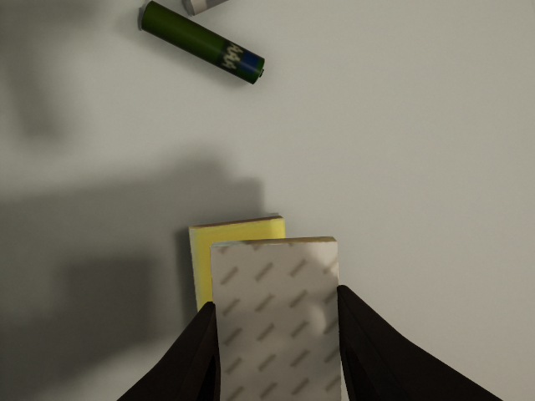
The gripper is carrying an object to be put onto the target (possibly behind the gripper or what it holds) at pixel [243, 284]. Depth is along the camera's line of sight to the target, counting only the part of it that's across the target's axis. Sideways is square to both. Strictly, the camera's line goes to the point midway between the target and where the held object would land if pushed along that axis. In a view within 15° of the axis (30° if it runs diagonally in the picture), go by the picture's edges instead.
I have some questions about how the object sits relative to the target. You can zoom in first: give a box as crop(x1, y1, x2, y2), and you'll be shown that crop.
crop(150, 111, 440, 401)
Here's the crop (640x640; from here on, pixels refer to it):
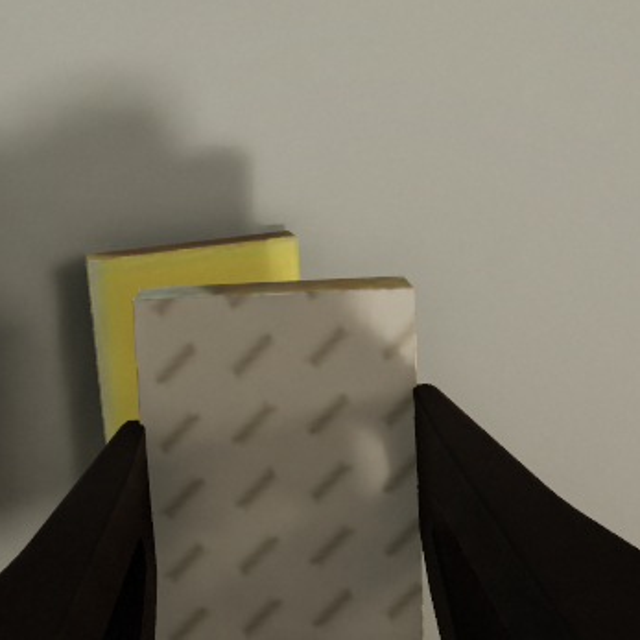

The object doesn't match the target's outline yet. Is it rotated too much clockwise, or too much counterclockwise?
It's rotated too much clockwise.

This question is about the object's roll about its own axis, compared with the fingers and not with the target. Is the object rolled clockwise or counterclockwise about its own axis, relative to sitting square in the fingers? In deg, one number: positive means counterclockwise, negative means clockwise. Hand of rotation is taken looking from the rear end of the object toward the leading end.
-1

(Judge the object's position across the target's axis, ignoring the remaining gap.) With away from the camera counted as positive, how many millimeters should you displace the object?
1.0 mm

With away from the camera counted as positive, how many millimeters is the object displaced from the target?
-1.0 mm

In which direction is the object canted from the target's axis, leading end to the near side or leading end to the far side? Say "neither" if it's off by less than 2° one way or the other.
far side

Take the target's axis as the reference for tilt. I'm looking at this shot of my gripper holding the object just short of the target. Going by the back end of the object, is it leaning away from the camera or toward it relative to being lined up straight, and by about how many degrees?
Toward the camera, 9°
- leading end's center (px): [280, 457]
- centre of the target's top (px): [206, 383]
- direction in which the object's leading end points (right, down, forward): [0.00, -0.10, 0.99]
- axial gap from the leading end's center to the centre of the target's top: 37.5 mm
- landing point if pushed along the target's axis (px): [225, 366]
